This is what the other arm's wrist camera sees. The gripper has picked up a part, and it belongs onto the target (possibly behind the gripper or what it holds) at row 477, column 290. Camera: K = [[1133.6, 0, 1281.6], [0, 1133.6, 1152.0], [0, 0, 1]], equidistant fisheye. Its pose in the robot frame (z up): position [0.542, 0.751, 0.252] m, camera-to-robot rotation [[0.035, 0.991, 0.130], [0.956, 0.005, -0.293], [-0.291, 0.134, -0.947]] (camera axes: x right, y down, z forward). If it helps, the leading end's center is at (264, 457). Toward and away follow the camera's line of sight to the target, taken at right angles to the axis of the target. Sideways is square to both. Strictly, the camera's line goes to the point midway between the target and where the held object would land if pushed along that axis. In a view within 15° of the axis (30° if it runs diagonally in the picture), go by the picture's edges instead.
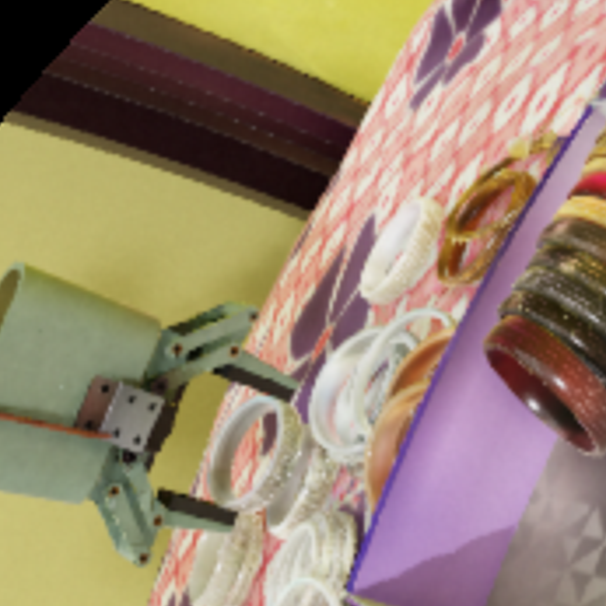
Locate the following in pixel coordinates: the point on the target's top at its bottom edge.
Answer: (270, 533)
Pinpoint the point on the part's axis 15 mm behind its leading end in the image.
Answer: (247, 452)
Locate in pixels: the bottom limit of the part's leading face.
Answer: (243, 513)
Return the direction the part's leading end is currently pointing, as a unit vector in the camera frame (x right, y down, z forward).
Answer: [-0.08, -0.28, 0.96]
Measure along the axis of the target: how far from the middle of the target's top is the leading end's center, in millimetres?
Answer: 14.2 mm
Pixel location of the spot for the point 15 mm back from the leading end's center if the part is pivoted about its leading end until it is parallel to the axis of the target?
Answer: (242, 452)
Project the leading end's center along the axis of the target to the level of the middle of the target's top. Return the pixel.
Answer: (284, 462)
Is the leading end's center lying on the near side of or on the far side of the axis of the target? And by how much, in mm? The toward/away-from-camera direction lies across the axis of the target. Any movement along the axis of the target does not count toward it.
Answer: Can't tell exactly from this view: somewhere between 3.0 mm to the far side and 32.0 mm to the far side. A closer look or another angle would help.
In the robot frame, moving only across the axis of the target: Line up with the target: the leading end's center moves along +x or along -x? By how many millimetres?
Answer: +x, 15.8 mm
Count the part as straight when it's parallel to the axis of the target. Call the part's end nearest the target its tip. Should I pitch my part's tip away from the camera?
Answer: No.
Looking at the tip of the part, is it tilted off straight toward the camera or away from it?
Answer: Away
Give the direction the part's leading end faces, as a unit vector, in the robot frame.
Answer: [-0.15, -0.36, -0.92]
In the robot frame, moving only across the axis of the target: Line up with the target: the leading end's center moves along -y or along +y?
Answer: +y
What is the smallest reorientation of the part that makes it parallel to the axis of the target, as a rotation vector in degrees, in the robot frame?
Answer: [21, -9, 0]
